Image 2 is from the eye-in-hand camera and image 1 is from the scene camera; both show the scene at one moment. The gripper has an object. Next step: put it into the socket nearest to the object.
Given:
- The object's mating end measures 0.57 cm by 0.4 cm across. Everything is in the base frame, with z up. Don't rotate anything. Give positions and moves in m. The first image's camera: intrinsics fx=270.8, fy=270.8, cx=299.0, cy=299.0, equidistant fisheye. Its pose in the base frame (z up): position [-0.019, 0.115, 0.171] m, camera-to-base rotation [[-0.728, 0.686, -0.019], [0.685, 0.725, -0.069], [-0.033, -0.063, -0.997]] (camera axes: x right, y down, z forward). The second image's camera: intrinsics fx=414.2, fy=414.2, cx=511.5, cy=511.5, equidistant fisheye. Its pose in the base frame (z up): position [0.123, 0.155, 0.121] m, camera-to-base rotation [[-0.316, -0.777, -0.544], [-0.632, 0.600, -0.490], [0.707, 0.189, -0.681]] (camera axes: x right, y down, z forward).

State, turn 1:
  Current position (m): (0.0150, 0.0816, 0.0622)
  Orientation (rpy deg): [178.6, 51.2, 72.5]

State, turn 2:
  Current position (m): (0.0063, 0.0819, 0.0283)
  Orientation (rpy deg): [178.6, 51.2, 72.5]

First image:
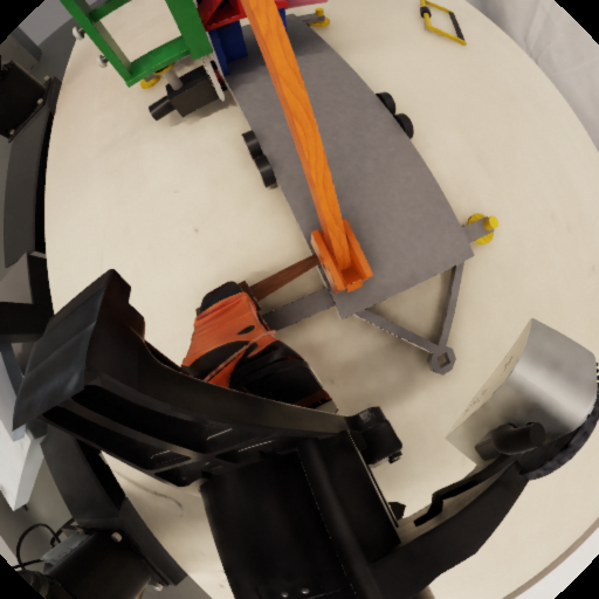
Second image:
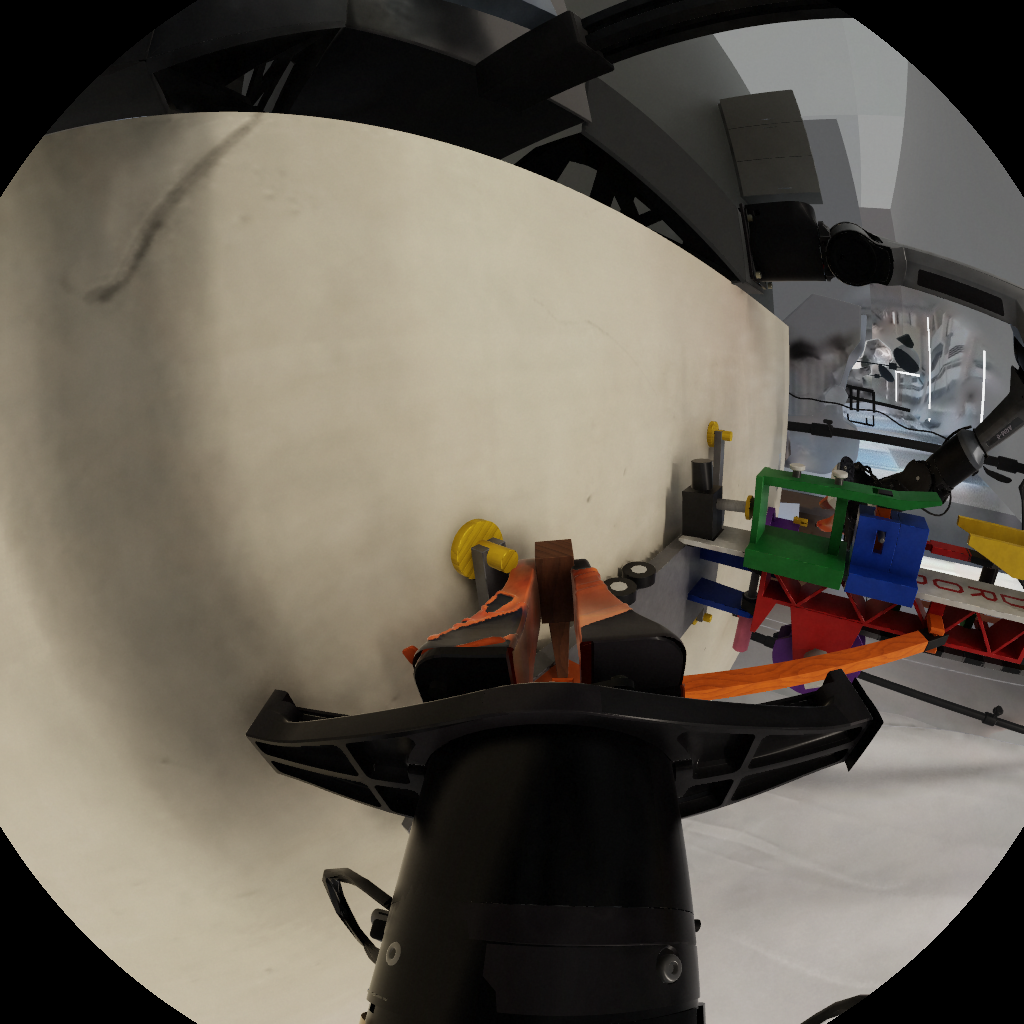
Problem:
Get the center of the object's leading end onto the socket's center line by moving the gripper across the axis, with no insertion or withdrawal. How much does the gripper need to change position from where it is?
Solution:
(0.0011, 0.0029, 0.0026)
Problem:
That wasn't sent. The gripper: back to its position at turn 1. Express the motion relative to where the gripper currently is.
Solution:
(0.0087, -0.0003, 0.0339)
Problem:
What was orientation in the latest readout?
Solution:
[178.6, 51.2, 72.5]
